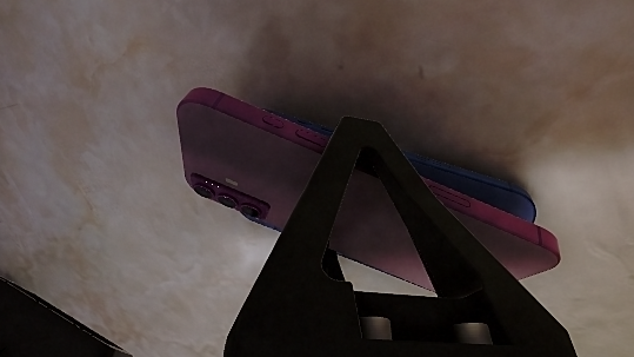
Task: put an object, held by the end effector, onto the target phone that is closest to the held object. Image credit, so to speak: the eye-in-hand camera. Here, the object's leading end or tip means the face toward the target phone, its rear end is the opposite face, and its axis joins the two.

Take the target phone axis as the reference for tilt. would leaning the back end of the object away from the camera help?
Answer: no
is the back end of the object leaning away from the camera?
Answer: yes
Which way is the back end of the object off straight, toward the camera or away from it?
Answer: Away from the camera, by 24°.
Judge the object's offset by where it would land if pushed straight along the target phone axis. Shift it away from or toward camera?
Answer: Away
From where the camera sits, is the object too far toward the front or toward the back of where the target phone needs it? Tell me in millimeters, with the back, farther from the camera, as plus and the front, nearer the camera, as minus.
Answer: -18.2 mm
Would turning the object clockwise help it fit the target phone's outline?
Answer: No.
